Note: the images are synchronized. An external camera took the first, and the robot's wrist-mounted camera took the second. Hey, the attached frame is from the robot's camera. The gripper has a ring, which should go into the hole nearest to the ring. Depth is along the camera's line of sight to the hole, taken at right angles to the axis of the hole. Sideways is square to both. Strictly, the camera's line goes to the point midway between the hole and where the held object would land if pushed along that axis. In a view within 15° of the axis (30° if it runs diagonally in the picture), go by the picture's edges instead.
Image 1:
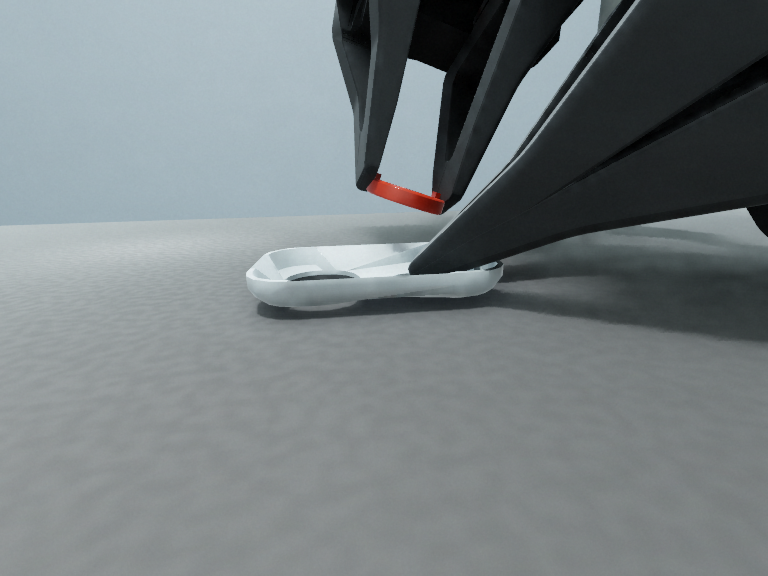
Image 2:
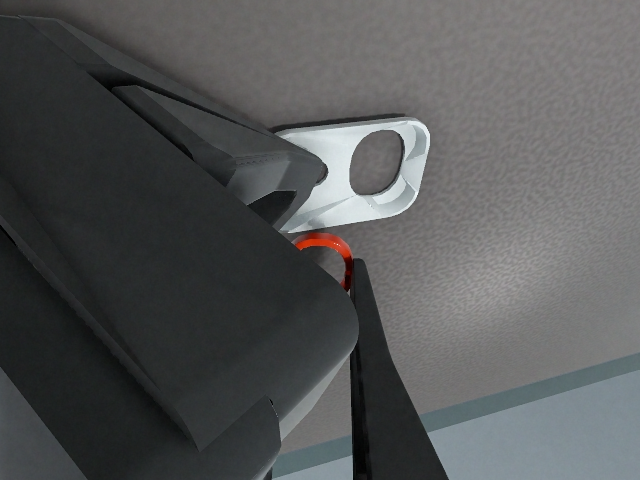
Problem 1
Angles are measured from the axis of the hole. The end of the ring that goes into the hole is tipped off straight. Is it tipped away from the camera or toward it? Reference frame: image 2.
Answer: away
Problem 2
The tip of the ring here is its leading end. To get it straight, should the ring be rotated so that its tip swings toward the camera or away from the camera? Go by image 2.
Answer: Toward the camera
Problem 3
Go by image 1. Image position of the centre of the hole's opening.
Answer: [374, 259]
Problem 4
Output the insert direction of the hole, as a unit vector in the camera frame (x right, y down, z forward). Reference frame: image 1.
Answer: [0.02, 0.96, 0.28]
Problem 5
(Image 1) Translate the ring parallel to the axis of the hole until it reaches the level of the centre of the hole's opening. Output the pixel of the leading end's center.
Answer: [402, 241]
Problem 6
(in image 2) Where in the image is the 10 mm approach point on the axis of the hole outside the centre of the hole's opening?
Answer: [356, 198]
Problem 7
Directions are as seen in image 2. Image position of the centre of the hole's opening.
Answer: [345, 179]
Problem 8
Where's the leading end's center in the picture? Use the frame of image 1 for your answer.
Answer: [402, 202]
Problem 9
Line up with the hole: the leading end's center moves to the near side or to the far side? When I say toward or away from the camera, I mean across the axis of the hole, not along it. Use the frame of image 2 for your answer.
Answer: near side
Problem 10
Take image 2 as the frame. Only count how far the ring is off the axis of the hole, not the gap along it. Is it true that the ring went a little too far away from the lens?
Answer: Yes
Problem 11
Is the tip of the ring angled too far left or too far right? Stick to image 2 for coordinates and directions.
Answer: Too far right
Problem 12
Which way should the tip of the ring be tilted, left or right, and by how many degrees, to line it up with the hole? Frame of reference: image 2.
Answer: Left, 16.1 degrees
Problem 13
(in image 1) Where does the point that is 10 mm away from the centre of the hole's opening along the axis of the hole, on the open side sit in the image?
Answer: [372, 215]
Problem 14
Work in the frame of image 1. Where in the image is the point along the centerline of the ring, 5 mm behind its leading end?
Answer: [407, 185]
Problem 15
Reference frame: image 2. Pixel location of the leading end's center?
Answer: [318, 265]
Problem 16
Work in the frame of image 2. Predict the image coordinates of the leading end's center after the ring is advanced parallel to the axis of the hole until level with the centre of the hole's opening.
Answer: [309, 242]
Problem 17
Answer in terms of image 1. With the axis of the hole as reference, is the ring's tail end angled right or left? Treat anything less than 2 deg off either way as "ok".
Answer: right
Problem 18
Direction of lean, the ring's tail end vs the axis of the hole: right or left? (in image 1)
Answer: right
